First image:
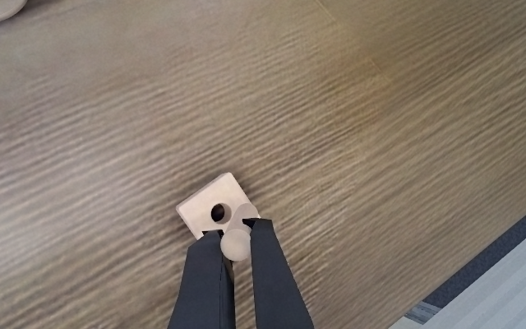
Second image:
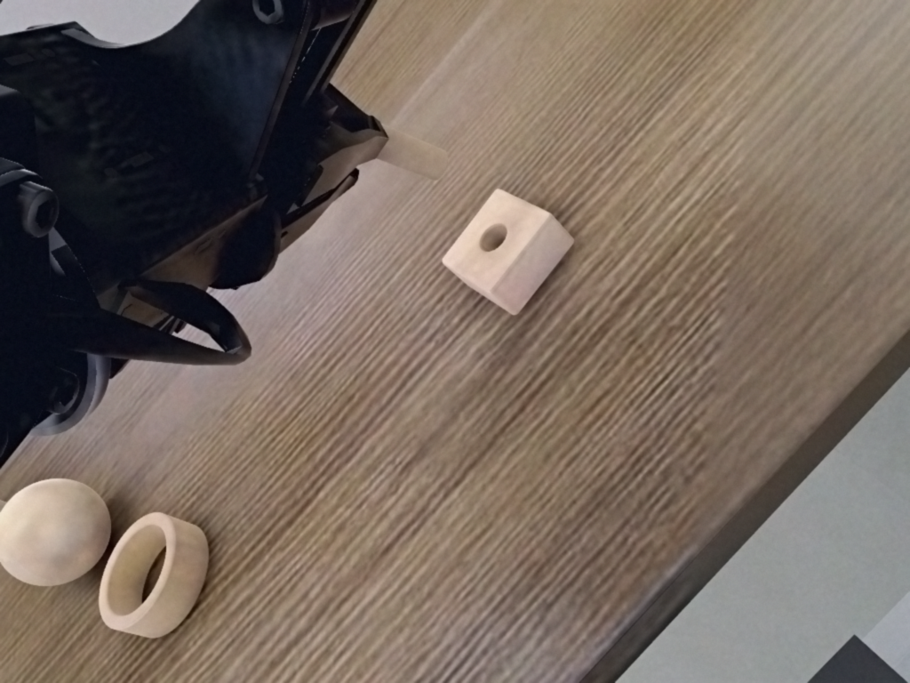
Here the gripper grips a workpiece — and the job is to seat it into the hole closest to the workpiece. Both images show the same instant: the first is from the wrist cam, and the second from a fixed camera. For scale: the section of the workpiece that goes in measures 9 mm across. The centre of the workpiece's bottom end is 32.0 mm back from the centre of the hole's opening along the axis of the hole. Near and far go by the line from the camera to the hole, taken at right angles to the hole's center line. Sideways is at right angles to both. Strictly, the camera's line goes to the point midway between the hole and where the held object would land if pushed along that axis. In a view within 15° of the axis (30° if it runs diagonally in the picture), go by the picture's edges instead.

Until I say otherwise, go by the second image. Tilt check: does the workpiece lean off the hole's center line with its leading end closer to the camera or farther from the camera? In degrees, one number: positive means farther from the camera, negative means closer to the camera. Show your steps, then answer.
Leading end at [439, 165]
10 mm back along its center line: [409, 153]
If it were straight, that would be at [416, 143]
The difference has a component of 0.7 px farther from the camera
At about 1.92 px/mm, that's 0.7 / 1.92 = 0.4 mm
Its back end leans asin(0.4 / 10) = 2° that way, so its leading end points closer to the camera
Answer: -2

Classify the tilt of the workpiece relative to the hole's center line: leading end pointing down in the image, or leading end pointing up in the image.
up

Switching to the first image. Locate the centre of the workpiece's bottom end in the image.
[246, 214]

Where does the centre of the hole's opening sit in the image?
[221, 213]

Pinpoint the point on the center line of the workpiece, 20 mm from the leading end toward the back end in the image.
[243, 223]

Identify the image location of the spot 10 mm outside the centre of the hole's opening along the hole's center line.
[226, 214]

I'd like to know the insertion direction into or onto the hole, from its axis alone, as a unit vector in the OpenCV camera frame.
[-0.31, 0.07, 0.95]

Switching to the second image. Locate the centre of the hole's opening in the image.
[492, 236]

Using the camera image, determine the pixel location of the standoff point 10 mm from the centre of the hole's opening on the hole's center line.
[474, 218]

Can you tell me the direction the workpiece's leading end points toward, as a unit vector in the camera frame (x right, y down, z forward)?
[0.81, 0.21, 0.56]

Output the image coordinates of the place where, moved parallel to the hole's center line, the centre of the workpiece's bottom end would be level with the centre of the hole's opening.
[501, 228]

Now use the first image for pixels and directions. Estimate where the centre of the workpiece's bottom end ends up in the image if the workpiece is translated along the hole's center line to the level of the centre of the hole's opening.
[228, 211]
